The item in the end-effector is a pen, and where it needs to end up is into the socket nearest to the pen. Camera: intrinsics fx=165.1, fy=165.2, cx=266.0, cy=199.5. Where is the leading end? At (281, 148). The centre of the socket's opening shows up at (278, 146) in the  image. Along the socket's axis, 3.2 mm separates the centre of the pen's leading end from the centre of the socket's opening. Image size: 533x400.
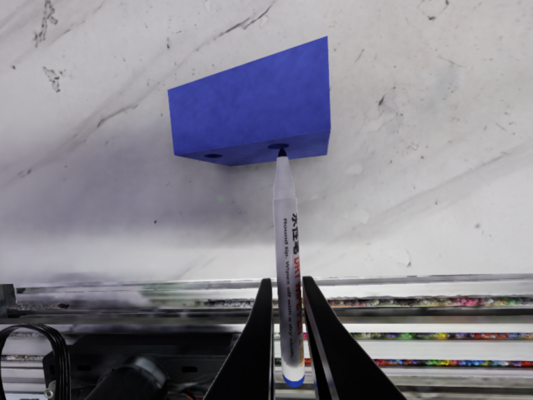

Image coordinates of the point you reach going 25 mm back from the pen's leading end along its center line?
(284, 194)

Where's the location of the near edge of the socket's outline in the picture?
(277, 143)

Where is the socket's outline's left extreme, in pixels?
(267, 147)

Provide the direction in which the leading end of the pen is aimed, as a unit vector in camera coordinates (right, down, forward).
[-0.06, -1.00, -0.04]

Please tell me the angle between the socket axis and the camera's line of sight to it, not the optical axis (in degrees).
76

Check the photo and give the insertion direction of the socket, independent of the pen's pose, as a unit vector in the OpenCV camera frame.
[-0.06, -1.00, -0.07]

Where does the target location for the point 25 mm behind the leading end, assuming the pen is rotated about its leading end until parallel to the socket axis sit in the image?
(284, 194)

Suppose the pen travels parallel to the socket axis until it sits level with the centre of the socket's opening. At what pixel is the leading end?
(281, 142)

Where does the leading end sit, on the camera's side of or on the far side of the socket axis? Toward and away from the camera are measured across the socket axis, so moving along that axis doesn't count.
camera's side

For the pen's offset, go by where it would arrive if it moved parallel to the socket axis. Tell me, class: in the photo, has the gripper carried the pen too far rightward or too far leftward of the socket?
It has carried it too far rightward.

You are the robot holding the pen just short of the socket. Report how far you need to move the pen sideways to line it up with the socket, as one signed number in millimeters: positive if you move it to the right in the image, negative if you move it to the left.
-2.0 mm
